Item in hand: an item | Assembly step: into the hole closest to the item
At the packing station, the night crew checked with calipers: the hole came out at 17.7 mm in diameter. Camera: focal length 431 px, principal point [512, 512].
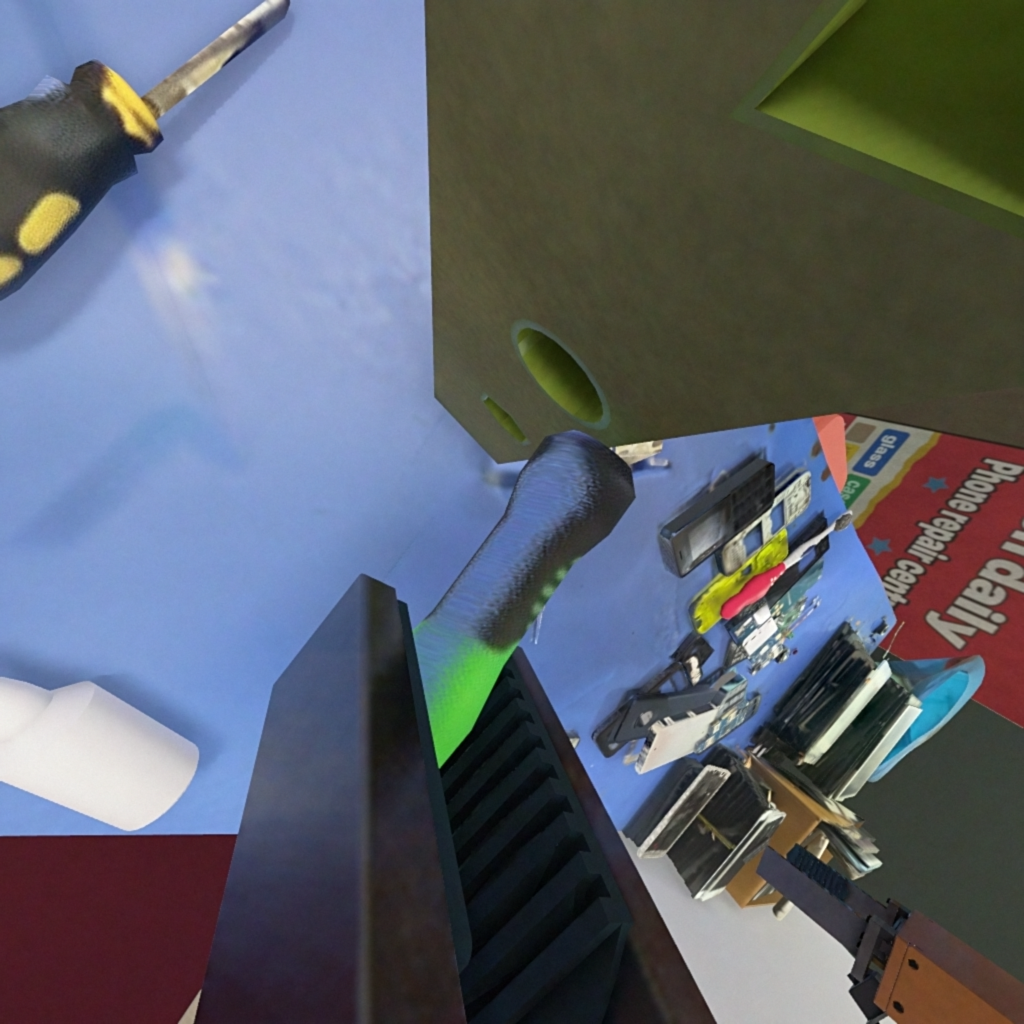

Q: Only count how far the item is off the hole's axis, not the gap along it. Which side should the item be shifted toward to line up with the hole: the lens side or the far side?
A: the far side
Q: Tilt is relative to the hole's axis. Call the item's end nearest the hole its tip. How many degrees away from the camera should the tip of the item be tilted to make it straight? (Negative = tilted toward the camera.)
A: 4°
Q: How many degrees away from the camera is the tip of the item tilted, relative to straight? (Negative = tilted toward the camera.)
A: -4°
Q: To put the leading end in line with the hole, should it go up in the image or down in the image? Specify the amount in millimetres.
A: 12 mm up
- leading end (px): [600, 452]
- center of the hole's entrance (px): [558, 378]
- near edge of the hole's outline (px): [571, 356]
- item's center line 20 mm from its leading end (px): [521, 562]
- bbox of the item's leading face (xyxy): [562, 424, 639, 479]
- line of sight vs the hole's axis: 70°
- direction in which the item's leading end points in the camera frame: [0.58, -0.81, -0.01]
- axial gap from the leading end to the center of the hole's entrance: 4 mm
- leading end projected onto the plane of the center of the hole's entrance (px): [618, 434]
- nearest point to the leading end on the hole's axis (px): [541, 395]
